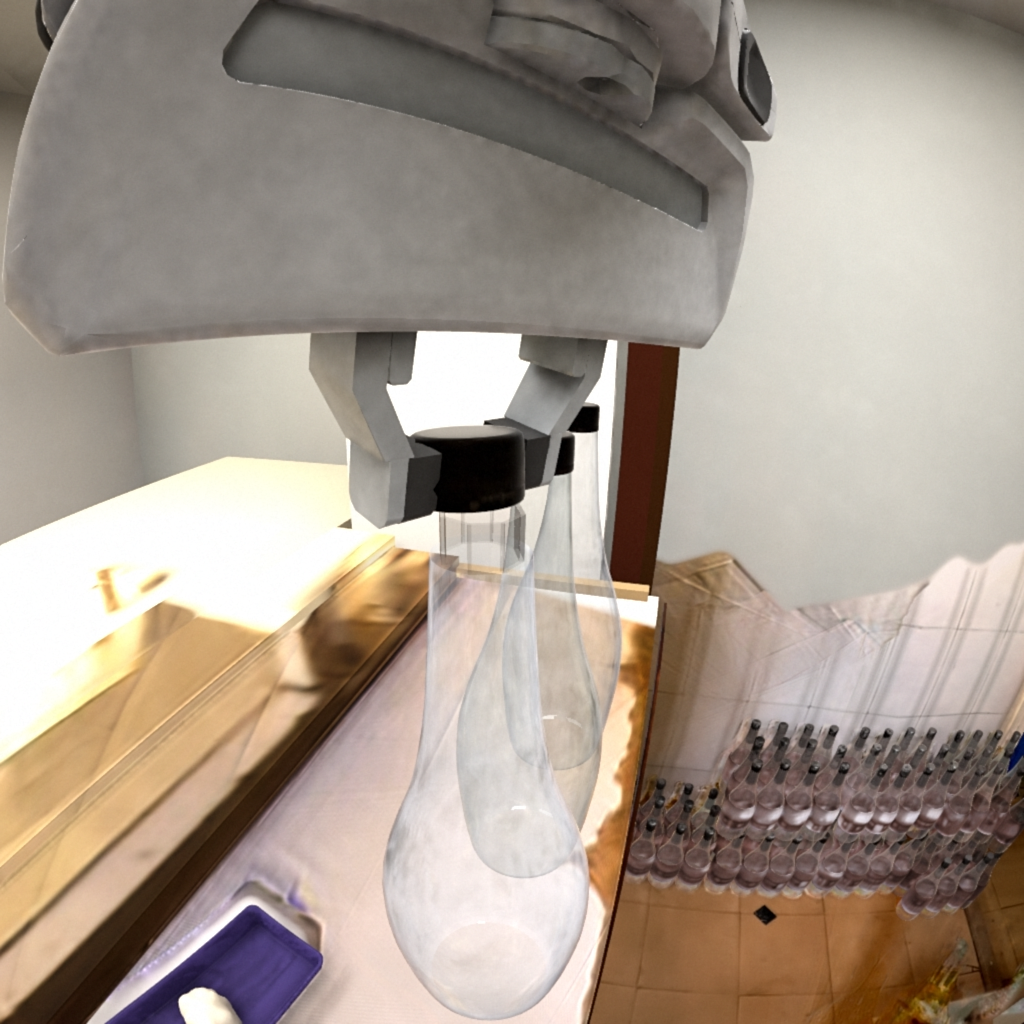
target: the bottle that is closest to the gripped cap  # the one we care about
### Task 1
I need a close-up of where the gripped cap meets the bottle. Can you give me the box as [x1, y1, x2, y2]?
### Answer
[360, 370, 570, 580]
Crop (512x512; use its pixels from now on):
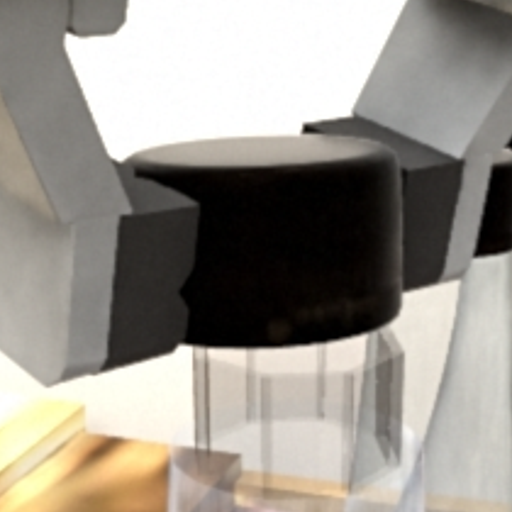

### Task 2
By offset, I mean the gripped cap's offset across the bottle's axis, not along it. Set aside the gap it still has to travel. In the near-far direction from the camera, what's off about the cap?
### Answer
It's too near the camera.

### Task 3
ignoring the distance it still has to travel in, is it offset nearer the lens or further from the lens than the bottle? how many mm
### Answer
nearer the lens, 4 mm

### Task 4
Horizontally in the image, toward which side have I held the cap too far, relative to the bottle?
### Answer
The left.

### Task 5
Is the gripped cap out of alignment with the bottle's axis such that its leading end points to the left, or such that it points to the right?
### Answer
Right

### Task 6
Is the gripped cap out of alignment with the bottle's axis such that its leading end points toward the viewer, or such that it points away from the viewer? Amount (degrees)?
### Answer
Toward, 3 deg
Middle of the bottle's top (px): (295, 341)
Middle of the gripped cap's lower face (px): (263, 311)
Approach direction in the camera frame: [-0.02, 0.95, 0.32]
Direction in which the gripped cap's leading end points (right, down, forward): [0.01, 0.96, 0.28]
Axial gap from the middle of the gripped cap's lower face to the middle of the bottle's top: 5 mm
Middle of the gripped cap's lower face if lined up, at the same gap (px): (295, 302)
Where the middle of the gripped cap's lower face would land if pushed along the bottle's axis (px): (263, 352)
